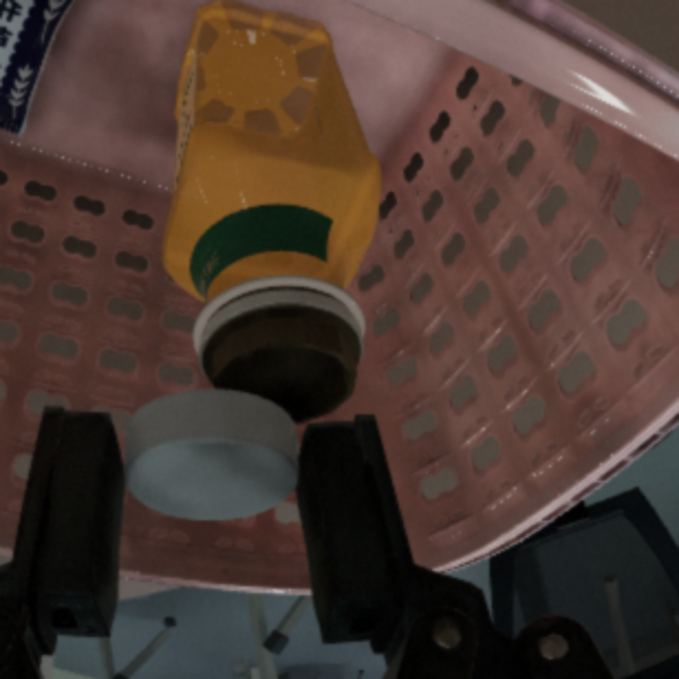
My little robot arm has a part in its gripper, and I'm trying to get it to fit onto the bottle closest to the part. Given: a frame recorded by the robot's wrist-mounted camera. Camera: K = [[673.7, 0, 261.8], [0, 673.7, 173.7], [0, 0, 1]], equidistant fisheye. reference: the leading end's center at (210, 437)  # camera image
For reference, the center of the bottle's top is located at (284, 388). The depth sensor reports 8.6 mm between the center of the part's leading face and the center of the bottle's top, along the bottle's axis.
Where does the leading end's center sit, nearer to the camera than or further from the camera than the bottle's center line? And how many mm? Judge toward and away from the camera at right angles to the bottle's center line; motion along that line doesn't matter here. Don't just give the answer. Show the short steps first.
Leading end at (210, 437), bottle at (284, 388)
Gap along the axis ≈ 8.6 mm
Pushed straight on, it lands at (210, 406)
Its miss has a component of 14.8 px further from the camera
Scale that way ≈ 2.4 px/mm
Offset = 14.8 / 2.4 = 6.2 mm
=> Further, 6.2 mm
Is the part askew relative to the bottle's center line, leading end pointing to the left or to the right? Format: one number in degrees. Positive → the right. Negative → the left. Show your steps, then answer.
Leading end at (210, 437)
10 mm back along its center line: (211, 475)
If it were straight, that would be at (210, 475)
The difference has a component of 0.5 px to the right
At about 4.58 px/mm, that's 0.5 / 4.58 = 0.1 mm
Its rear end leans asin(0.1 / 10) = 1° that way, so its leading end points to the left
=> -1
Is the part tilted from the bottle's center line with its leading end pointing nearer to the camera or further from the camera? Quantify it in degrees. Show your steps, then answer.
If it were straight, the part would be seen about 59° from end-on
It's seen about 58° from end-on
Its rear end leans 59 - 58 = 1° nearer to the camera, so its leading end points further from the camera
=> Further, 1 deg
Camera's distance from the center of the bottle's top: 15.6 cm
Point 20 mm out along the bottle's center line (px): (292, 464)
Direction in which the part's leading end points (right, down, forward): [-0.07, -0.58, 0.81]
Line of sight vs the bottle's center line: 55 deg
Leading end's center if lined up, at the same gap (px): (287, 419)
